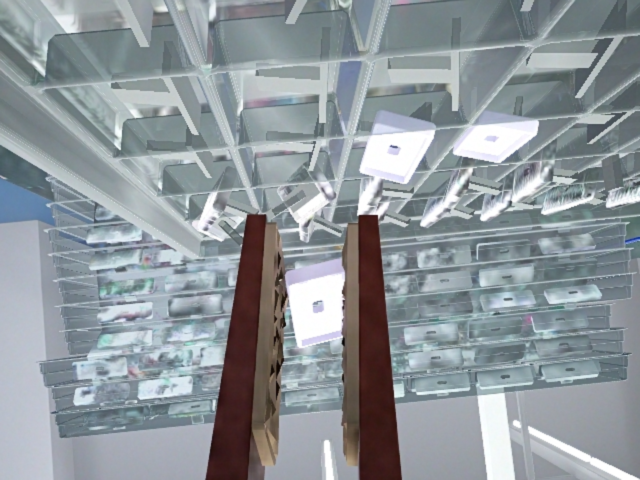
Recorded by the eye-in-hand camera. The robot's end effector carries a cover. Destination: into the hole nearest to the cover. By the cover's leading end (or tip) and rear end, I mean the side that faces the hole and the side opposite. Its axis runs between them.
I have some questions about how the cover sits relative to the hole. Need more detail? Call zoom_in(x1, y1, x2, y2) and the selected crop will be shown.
zoom_in(100, 70, 420, 390)
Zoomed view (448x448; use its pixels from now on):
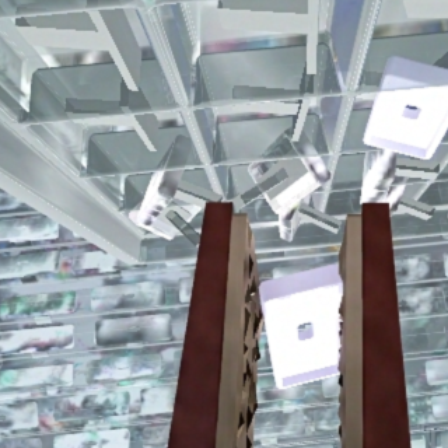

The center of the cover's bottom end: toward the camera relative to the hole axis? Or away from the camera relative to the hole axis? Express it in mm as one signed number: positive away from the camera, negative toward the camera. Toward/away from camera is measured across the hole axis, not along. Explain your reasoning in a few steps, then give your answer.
Leading end at (303, 322), hole at (270, 134)
Gap along the axis ≈ 29.8 mm
Pushed straight in, it lands at (284, 136)
Its miss has a component of 3.0 px away from the camera
Scale that way ≈ 1.31 px/mm
Offset = 3.0 / 1.31 = 2.3 mm
Answer: 2.3

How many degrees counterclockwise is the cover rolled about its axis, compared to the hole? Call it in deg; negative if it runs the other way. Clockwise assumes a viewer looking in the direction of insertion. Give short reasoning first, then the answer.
Across its leading end, its midline runs from (265, 331) to (340, 313)
Matched to the hole, that would run from (265, 332) to (340, 313)
So it's rolled about 1° clockwise
Answer: -1

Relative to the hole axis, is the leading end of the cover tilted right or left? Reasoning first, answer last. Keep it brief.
Leading end at (303, 322)
10 mm back along its center line: (319, 380)
If it were straight, that would be at (309, 386)
The difference has a component of 10.1 px right
At about 6.51 px/mm, that's 10.1 / 6.51 = 1.6 mm
Its rear end leans asin(1.6 / 10) = 9° that way, so its leading end points left
Answer: Left

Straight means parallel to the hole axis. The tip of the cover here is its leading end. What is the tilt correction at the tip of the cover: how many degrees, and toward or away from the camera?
22° toward the camera

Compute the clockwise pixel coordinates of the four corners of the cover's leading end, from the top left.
(257, 281), (339, 260), (341, 356), (273, 373)

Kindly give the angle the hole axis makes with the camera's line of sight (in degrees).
78

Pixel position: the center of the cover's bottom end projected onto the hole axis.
(288, 323)
